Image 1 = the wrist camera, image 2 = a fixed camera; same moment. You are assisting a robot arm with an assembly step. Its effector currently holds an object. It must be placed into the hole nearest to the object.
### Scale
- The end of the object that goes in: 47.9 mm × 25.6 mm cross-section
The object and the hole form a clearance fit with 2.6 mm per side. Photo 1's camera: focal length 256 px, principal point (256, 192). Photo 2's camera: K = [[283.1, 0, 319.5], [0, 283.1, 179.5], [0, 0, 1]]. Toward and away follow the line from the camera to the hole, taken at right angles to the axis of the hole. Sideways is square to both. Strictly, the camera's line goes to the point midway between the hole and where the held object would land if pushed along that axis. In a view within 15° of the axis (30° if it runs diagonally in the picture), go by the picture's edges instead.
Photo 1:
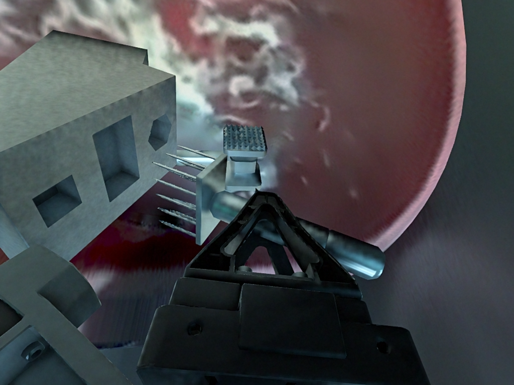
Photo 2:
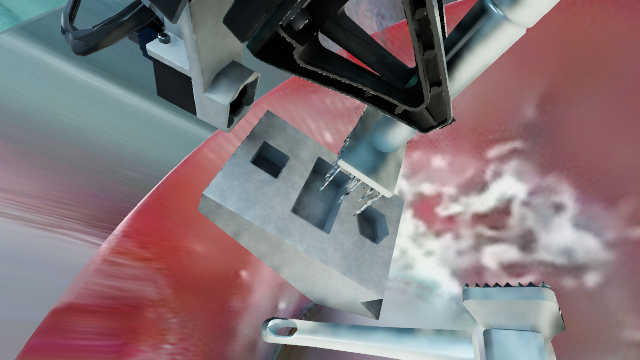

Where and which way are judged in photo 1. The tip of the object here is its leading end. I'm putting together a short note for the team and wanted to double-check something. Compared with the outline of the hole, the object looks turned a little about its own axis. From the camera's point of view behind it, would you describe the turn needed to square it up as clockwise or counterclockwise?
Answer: Counterclockwise
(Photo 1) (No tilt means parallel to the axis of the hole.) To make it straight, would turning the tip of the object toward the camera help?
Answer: Yes
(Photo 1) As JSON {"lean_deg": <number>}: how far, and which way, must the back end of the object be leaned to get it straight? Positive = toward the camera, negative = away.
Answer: {"lean_deg": -5.0}
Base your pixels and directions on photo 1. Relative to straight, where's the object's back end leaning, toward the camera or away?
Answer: It's leaning toward the camera.
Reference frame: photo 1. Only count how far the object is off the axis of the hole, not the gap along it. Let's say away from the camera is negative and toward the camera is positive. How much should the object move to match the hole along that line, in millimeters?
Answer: +4.2 mm
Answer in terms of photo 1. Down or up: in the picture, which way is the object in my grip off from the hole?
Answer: down
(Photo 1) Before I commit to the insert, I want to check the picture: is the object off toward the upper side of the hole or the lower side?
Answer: It's off toward the lower side in the picture.
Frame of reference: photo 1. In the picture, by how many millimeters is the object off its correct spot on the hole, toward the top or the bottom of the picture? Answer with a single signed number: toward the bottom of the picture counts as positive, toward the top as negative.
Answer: +2.6 mm
